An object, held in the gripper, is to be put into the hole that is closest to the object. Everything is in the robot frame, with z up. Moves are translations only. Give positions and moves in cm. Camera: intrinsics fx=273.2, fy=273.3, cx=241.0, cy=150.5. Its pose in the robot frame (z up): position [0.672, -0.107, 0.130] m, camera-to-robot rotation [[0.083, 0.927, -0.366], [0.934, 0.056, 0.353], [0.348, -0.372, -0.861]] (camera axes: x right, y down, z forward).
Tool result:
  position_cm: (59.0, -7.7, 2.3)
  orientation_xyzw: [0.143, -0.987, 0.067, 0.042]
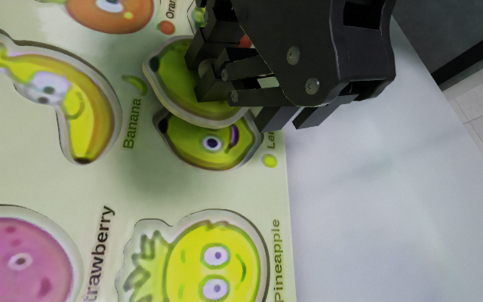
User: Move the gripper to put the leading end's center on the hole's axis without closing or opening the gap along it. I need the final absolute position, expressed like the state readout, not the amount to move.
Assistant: (60.8, -7.0, 2.3)
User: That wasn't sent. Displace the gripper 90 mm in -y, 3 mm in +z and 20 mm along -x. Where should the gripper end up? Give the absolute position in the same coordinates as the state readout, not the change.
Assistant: (57.0, -16.7, 2.6)
